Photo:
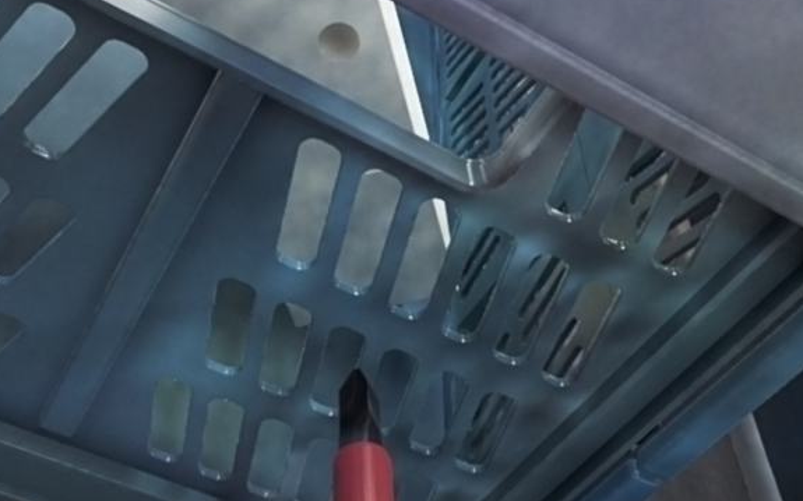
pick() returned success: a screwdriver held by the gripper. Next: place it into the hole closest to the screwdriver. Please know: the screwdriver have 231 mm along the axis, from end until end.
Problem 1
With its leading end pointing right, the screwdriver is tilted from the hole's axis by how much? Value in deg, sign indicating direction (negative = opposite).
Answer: 1
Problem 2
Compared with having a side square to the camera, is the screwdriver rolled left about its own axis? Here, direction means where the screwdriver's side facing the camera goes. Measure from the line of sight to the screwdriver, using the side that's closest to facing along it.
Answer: Yes
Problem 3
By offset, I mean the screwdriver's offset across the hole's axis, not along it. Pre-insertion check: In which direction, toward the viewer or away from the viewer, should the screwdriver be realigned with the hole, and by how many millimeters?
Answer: Toward the viewer, 2.2 mm
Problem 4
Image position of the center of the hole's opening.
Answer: (338, 42)
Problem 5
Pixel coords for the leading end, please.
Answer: (357, 370)
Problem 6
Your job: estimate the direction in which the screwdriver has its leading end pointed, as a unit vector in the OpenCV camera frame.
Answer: [-0.06, -0.72, 0.69]
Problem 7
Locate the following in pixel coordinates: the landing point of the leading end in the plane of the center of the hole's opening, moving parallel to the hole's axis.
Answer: (338, 53)
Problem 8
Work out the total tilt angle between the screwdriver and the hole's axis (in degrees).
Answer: 1
